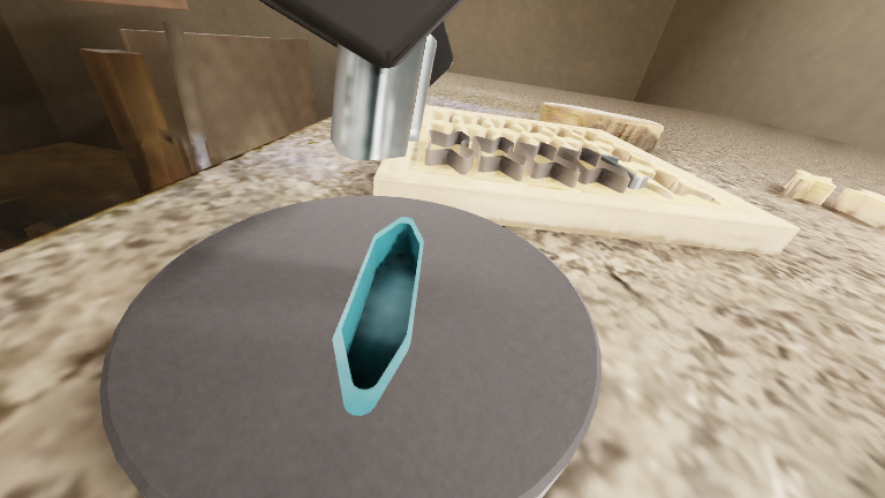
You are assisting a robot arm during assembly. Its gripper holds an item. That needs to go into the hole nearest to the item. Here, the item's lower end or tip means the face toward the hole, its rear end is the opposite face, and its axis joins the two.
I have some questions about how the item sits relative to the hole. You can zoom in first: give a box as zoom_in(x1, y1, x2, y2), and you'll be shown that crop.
zoom_in(70, 8, 560, 498)
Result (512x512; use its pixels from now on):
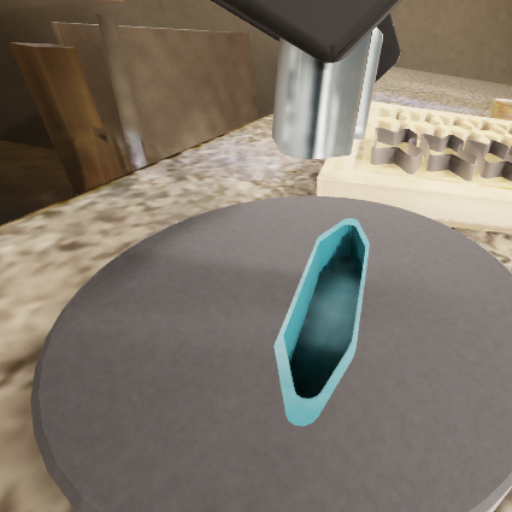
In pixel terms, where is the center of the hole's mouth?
(332, 283)
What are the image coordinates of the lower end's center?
(329, 138)
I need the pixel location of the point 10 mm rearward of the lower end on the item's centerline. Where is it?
(337, 86)
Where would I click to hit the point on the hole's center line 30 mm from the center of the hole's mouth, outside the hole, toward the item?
(338, 165)
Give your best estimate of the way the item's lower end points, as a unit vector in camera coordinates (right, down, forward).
[-0.22, 0.89, 0.39]
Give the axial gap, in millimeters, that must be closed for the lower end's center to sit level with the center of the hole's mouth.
32.9 mm
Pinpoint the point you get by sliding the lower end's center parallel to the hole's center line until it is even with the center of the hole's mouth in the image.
(325, 263)
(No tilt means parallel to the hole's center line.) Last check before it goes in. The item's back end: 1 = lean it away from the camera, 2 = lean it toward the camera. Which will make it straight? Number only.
2
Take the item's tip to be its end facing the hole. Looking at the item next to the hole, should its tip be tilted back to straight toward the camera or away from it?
Its tip should be tilted back away from the camera.
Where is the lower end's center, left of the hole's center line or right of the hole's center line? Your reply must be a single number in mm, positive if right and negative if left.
-1.9
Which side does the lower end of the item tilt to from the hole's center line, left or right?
Left
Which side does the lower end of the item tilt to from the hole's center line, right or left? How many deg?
Left, 7°
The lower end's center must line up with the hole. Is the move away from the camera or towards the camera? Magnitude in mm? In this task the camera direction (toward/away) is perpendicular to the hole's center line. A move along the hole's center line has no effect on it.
Towards, 8.3 mm
